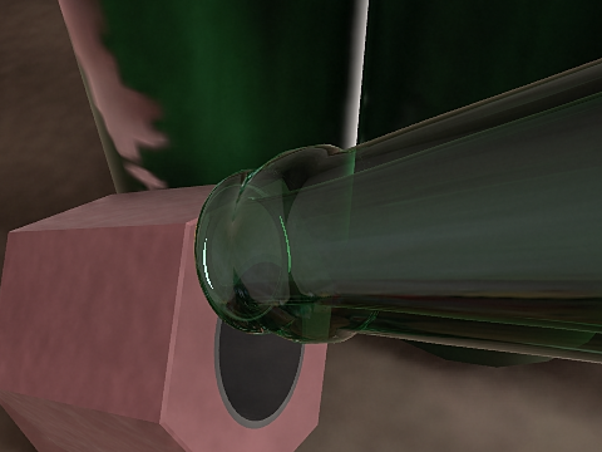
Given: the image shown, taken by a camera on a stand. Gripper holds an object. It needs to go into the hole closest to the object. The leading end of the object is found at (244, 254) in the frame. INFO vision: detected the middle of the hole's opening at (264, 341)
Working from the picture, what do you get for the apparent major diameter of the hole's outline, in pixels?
160 px

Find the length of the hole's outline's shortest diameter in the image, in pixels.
82 px

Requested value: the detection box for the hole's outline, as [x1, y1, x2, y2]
[218, 261, 302, 421]

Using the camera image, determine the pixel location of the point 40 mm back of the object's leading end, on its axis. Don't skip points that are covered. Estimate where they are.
(501, 227)

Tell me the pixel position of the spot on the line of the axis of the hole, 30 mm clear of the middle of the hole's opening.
(429, 357)

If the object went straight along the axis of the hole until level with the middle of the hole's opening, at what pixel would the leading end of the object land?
(226, 254)

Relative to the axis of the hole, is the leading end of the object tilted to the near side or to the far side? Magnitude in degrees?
far side, 7.9°

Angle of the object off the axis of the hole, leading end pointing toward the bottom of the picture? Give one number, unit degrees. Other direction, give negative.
+3.5

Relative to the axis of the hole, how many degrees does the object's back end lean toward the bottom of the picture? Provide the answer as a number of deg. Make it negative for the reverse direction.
-3.5

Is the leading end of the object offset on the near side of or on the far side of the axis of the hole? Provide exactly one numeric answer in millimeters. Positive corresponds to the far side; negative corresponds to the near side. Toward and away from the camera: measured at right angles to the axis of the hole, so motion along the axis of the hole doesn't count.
-14.0
